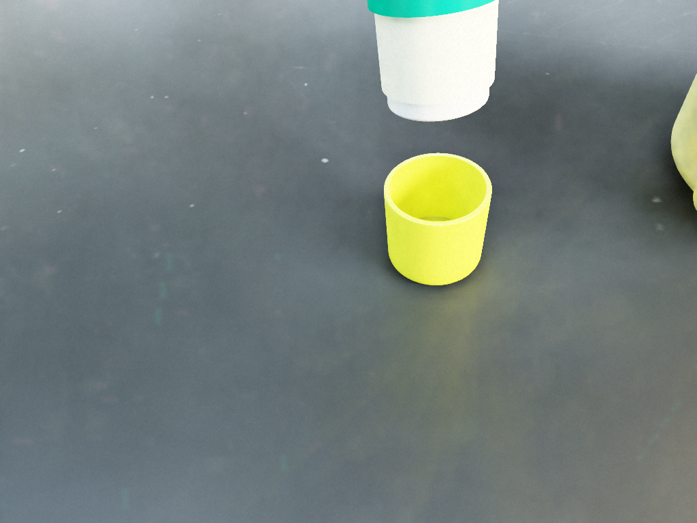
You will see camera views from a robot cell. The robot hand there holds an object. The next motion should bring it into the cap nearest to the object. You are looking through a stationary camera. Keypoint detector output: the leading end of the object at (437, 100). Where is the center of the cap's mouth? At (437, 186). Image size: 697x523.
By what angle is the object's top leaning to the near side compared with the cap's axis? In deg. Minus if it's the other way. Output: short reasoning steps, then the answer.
Leading end at (437, 100)
10 mm back along its center line: (436, 59)
If it were straight, that would be at (438, 62)
The difference has a component of 3.7 px to the far side
At about 2.22 px/mm, that's 3.7 / 2.22 = 1.7 mm
Its top leans asin(1.7 / 10) = 10° that way, so its leading end points to the near side
Answer: -10
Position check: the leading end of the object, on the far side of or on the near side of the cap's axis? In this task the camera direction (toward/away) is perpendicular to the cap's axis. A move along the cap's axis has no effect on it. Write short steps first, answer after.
Leading end at (437, 100), cap at (437, 186)
Gap along the axis ≈ 26.3 mm
Pushed straight in, it lands at (434, 180)
Its miss has a component of 6.4 px to the far side
Scale that way ≈ 2.34 px/mm
Offset = 6.4 / 2.34 = 2.7 mm
Answer: Far side
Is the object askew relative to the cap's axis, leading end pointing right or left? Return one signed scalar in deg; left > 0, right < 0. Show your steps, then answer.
Leading end at (437, 100)
10 mm back along its center line: (436, 59)
If it were straight, that would be at (438, 62)
The difference has a component of 2.8 px left
At about 4.3 px/mm, that's 2.8 / 4.3 = 0.7 mm
Its top leans asin(0.7 / 10) = 4° that way, so its leading end points right
Answer: -4
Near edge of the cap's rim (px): (435, 221)
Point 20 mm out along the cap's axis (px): (440, 128)
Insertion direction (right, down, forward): [0.10, 0.63, 0.77]
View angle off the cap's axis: 48 degrees
